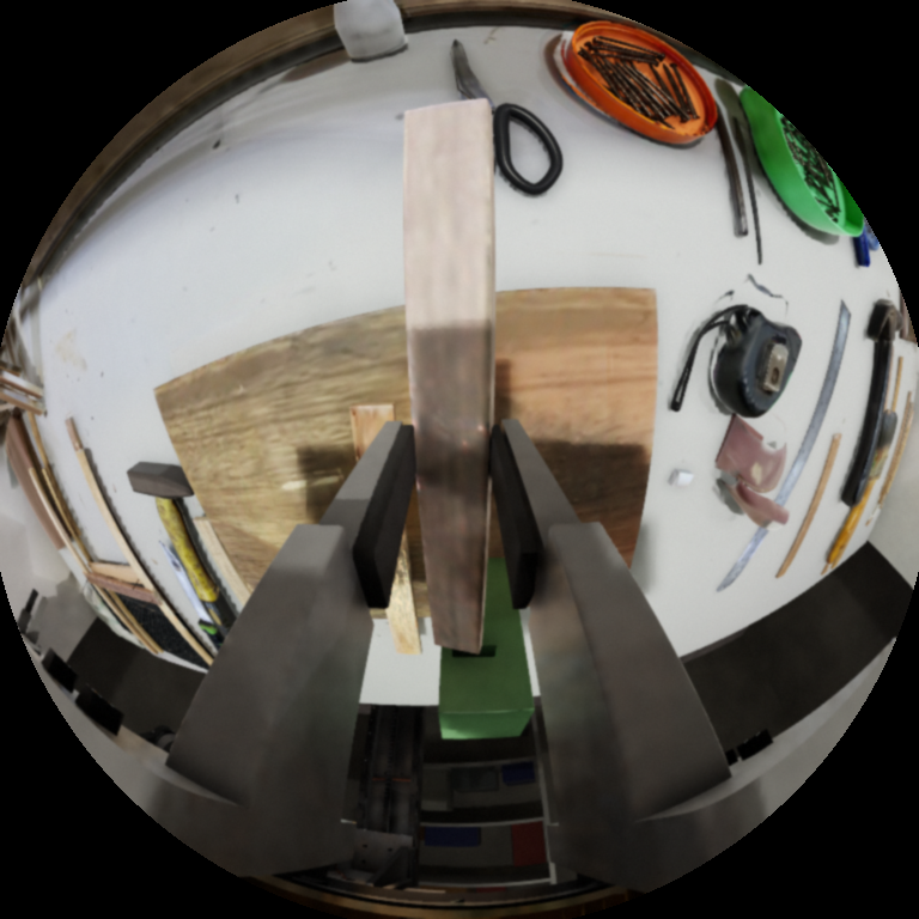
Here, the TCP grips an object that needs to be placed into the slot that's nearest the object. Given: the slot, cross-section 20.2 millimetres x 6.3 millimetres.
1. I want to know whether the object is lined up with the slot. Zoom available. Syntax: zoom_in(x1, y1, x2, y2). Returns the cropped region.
zoom_in(380, 510, 570, 700)
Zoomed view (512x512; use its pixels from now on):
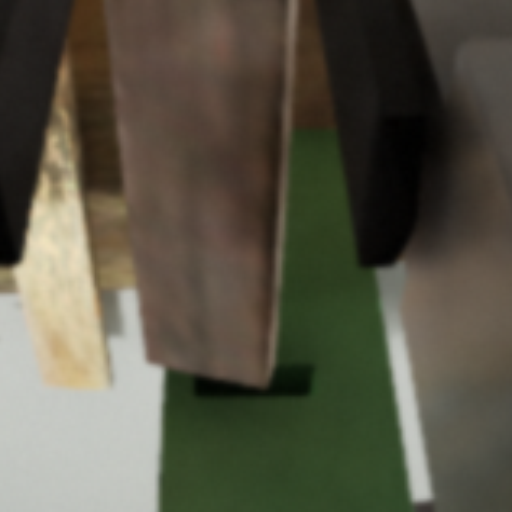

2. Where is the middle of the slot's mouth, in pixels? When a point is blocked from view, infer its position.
(255,381)

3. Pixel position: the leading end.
(210,363)

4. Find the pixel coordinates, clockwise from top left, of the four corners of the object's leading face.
(155,336), (275,362), (267,390), (145,363)

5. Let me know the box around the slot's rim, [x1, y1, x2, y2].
[193, 364, 317, 397]

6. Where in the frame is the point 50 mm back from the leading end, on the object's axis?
(203,145)

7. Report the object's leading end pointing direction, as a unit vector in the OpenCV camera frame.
[0.01, 0.90, 0.45]

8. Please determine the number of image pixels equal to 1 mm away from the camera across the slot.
4.9

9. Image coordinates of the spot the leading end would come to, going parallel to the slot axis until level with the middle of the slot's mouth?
(210,393)

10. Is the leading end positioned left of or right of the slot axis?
left

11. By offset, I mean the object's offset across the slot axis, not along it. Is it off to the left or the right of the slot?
left

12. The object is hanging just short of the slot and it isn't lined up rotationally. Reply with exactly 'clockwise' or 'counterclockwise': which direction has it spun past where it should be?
clockwise

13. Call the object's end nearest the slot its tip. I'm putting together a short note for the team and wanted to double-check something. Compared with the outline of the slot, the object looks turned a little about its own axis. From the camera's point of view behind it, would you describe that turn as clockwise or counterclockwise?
Clockwise

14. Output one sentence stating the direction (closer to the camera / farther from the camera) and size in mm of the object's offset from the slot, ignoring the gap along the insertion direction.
The object is 3 mm closer to the camera.

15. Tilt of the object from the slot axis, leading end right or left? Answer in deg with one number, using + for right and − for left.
1
